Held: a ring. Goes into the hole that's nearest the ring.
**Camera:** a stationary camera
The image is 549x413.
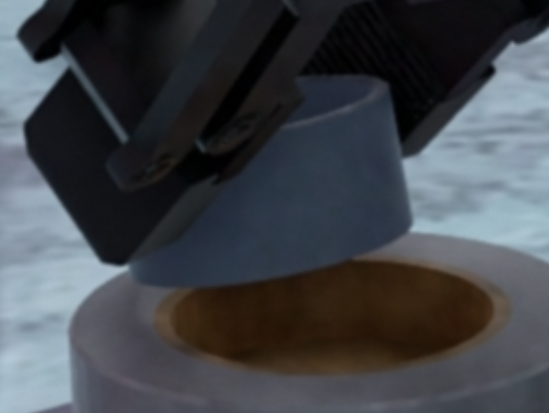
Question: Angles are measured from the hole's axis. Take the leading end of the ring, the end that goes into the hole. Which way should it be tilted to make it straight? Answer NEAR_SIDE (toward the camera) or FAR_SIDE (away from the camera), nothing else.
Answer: FAR_SIDE
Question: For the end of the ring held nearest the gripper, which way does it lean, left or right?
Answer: left
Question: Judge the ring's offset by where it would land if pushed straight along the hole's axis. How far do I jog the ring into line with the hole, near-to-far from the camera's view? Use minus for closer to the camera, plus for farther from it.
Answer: -6 mm
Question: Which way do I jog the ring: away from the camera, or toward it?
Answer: toward
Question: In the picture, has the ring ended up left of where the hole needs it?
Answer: Yes
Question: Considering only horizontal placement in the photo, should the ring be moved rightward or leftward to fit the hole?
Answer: It should be moved rightward.
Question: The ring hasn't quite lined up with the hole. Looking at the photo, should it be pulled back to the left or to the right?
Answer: It should be pulled back to the right.
